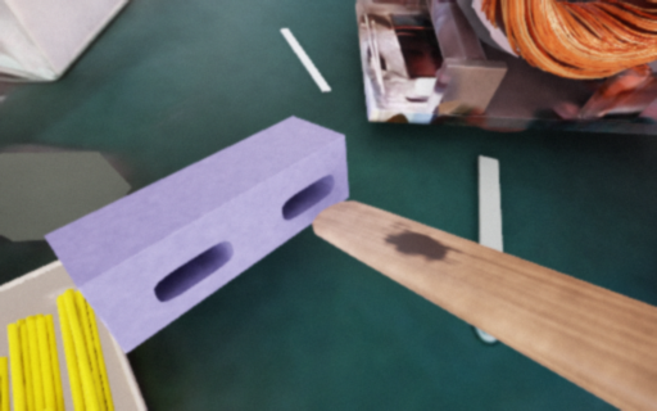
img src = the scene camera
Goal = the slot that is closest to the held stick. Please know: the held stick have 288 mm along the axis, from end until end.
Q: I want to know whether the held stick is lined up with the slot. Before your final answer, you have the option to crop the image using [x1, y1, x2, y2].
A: [240, 90, 560, 410]
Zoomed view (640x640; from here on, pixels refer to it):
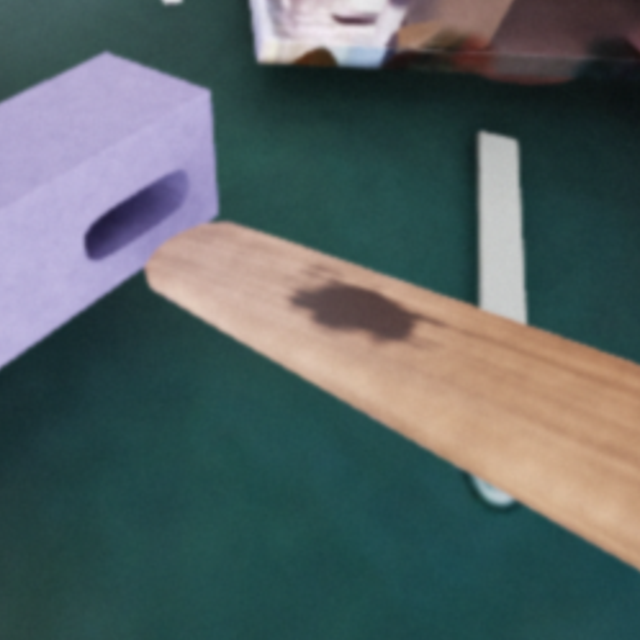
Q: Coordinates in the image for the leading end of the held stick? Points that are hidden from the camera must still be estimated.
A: [169, 243]
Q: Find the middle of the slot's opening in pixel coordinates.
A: [139, 214]
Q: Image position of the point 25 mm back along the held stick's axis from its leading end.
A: [271, 290]
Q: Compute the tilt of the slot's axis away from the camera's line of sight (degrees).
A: 51
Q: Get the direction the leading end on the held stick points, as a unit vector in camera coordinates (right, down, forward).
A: [-0.70, -0.30, 0.65]
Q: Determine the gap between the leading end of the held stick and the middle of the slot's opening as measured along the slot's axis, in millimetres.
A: 7
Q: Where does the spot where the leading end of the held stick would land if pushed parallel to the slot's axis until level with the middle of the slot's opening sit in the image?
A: [144, 229]
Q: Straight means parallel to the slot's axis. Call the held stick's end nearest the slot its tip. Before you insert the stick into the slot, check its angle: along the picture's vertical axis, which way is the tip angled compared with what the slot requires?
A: Down
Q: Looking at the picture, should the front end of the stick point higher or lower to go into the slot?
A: higher
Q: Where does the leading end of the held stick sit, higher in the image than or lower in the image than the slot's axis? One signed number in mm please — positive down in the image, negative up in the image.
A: 2
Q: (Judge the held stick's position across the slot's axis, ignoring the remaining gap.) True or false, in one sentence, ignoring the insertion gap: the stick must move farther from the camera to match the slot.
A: False, it must not move farther from the camera.
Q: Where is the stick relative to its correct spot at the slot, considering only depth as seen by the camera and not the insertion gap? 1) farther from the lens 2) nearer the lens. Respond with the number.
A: 1
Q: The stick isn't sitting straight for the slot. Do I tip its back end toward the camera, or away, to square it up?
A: Away
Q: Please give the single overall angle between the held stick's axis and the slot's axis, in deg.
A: 5
